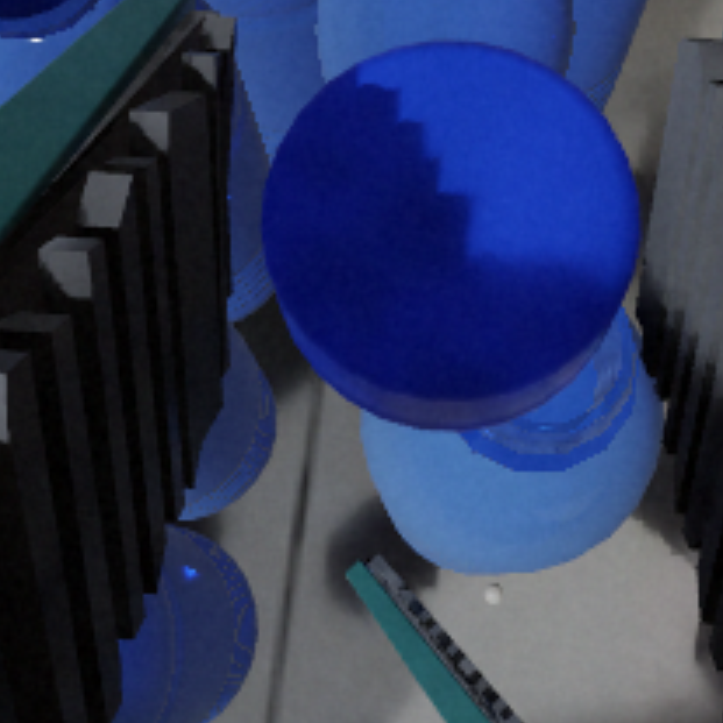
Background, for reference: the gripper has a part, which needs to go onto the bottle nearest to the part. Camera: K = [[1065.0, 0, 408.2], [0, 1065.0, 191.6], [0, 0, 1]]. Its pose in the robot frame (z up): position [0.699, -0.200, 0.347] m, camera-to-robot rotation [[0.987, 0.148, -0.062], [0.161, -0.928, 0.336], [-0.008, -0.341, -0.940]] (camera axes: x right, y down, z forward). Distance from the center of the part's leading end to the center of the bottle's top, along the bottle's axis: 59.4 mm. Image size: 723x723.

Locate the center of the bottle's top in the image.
(547, 345)
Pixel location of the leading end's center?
(447, 257)
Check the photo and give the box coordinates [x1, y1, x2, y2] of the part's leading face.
[276, 102, 619, 430]
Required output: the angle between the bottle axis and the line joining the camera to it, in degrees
14
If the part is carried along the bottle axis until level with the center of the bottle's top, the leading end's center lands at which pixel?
(436, 380)
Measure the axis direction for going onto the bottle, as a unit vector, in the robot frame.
[0.00, 0.00, -1.00]
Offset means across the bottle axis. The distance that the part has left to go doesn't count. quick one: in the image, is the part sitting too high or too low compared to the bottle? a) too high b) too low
b
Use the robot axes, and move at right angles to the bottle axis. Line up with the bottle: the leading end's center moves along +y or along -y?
+y
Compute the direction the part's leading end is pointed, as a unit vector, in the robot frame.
[0.01, -0.01, -1.00]
